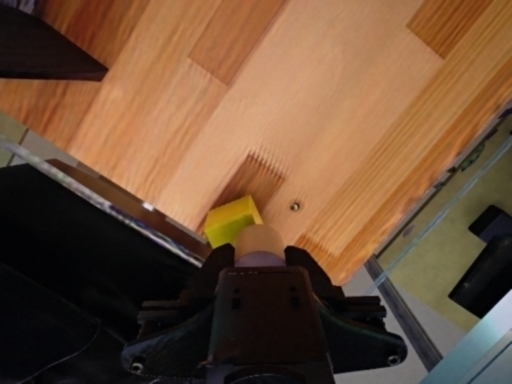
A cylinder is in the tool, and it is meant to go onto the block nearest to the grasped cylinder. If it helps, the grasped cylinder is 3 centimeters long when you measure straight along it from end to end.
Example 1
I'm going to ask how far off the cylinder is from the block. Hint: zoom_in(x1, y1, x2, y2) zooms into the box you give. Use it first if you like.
zoom_in(180, 150, 340, 310)
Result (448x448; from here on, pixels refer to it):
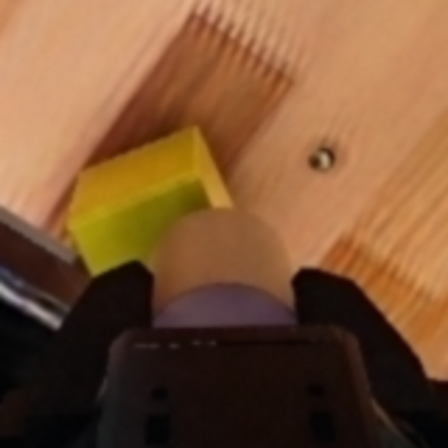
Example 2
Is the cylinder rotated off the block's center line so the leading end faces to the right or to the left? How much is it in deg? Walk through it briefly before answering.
Leading end at [220, 271]
20 mm back along its center line: [223, 325]
If it were straight, that would be at [224, 322]
The difference has a component of 0.9 px to the left
At about 5.51 px/mm, that's 0.9 / 5.51 = 0.2 mm
Its rear end leans asin(0.2 / 20) = 1° that way, so its leading end points to the right
So: right, 1°
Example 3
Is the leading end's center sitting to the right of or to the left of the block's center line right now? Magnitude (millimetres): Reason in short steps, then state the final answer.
Leading end at [220, 271], block at [157, 255]
Gap along the axis ≈ 6.0 mm
Pushed straight on, it lands at [220, 258]
Its miss has a component of 62.5 px to the right
Scale that way ≈ 4.87 px/mm
Offset = 62.5 / 4.87 = 12.8 mm
So: right, 12.8 mm
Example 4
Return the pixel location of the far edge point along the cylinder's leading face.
[220, 333]
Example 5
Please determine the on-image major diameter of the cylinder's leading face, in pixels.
145 px
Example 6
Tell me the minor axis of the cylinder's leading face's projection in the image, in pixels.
127 px
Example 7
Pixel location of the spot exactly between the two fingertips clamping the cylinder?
[222, 313]
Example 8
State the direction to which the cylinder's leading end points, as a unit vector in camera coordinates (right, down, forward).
[-0.01, -0.35, 0.94]
